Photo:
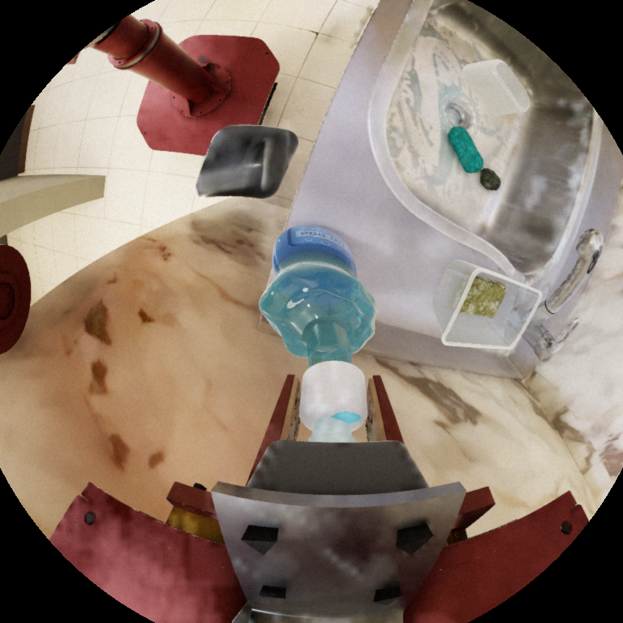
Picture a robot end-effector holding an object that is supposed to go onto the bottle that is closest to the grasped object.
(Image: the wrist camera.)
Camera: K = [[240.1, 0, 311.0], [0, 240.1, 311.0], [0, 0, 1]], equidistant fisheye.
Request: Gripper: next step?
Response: Tilt the object's tail end 7.5° right and 2.9° closer to the camera, pivoting on its leading end. Then slide it straight on.
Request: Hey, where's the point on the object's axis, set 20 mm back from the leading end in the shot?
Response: [333, 416]
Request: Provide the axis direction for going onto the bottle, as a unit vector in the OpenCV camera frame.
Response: [-0.06, -0.53, 0.85]
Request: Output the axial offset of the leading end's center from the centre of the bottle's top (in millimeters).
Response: 15.1
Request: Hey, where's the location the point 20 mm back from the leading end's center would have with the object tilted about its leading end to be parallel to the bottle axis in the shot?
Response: [339, 414]
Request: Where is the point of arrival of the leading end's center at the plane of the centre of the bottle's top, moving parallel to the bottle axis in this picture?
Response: [330, 360]
